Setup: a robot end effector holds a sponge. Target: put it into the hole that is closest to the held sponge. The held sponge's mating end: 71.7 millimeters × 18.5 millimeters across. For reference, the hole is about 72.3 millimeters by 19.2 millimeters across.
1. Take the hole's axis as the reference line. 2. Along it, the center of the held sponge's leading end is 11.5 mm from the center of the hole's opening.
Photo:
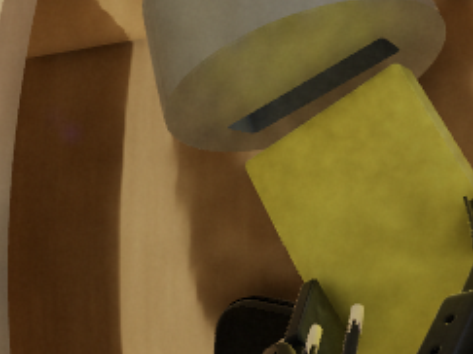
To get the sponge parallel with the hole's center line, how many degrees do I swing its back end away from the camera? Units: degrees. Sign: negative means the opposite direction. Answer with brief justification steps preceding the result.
If it were straight, the sponge would be seen about 70° from end-on
It's seen about 75° from end-on
Its back end leans 75 - 70 = 5° away from the camera, so its leading end points towards the camera
So: -5
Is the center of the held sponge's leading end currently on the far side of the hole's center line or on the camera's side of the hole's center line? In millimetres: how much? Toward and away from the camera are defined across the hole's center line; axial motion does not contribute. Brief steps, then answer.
Leading end at x=323, y=116, hole at x=311, y=90
Gap along the axis ≈ 11.5 mm
Pushed straight in, it lands at x=313, y=89
Its miss has a component of 0.1 px away from the camera
Scale that way ≈ 1.01 px/mm
Offset = 0.1 / 1.01 = 0.1 mm
So: 0.1 mm to the far side
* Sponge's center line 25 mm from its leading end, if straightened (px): x=348, y=177
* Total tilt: 9 deg
